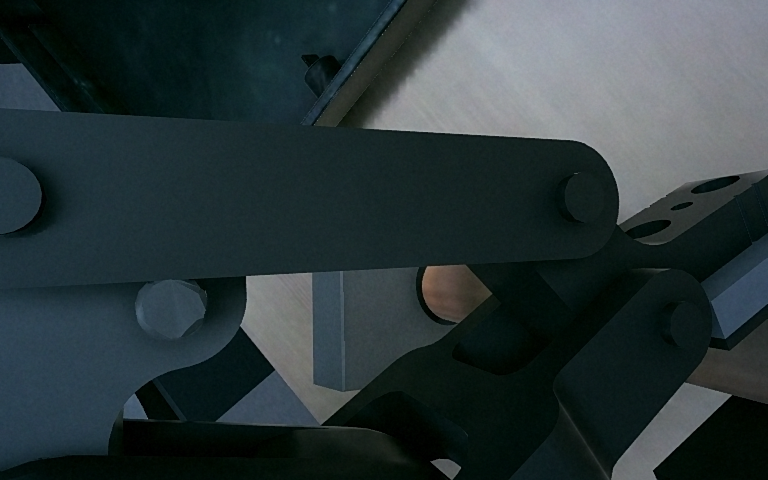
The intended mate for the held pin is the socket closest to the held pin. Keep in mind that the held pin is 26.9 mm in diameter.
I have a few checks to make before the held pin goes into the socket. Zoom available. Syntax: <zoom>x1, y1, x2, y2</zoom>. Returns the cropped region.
<zoom>360, 200, 530, 370</zoom>
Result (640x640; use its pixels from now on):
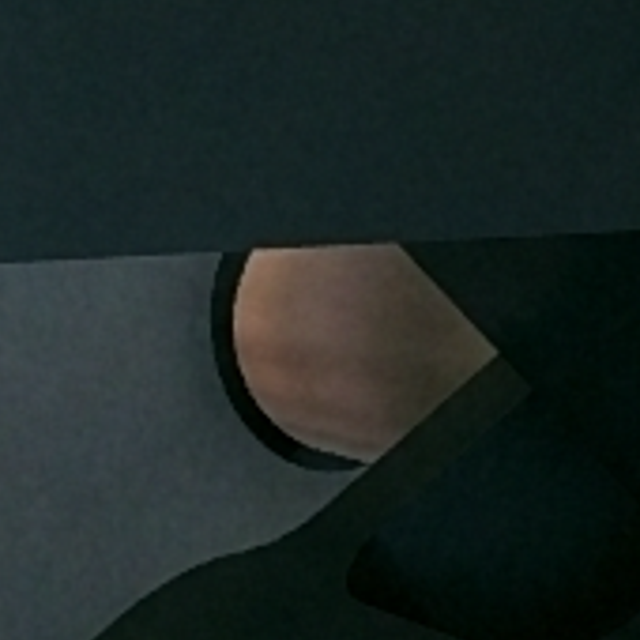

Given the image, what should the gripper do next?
Swing the held pin's tail end 5.7° toward the top of the picture and 12.0° further from the camera, pivoting on its leading end. Move the held pin 1.6 mm further from the camera. Then slide it straight in.

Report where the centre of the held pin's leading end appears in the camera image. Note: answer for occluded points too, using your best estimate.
(345, 320)

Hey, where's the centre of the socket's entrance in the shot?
(329, 325)

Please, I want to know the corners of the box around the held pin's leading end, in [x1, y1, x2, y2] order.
[229, 194, 456, 448]

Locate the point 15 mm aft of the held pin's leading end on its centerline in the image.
(418, 329)

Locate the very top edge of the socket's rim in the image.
(313, 181)

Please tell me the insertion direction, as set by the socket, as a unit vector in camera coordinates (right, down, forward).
[-0.51, 0.14, 0.85]

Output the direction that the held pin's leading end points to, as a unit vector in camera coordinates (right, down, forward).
[-0.33, 0.03, 0.94]

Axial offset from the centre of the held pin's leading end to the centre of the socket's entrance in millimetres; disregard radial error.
4.7 mm

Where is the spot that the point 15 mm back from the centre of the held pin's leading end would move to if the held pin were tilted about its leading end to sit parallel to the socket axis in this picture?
(443, 310)

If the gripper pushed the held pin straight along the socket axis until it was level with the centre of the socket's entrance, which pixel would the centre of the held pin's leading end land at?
(317, 323)
